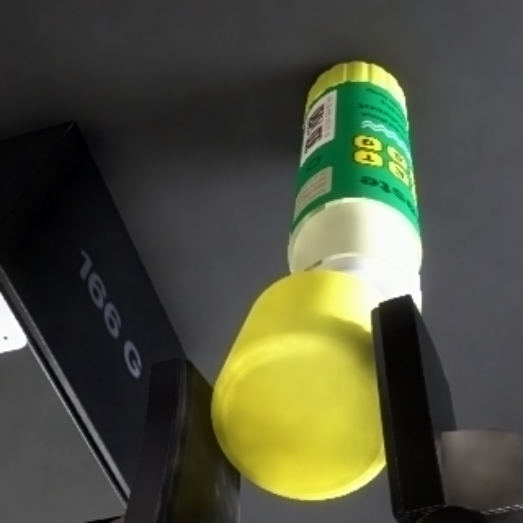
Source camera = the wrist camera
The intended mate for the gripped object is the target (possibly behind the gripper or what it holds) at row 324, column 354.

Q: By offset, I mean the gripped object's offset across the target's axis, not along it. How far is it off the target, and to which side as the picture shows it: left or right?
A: 5.8 mm to the left
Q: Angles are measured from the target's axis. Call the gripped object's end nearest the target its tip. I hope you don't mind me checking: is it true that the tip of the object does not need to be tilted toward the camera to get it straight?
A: No
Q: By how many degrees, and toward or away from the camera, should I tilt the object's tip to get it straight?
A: 13 degrees, toward the camera.
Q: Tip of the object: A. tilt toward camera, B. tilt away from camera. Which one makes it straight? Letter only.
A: A
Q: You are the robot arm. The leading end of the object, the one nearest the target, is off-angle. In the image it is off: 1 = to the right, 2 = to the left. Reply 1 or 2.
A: 1
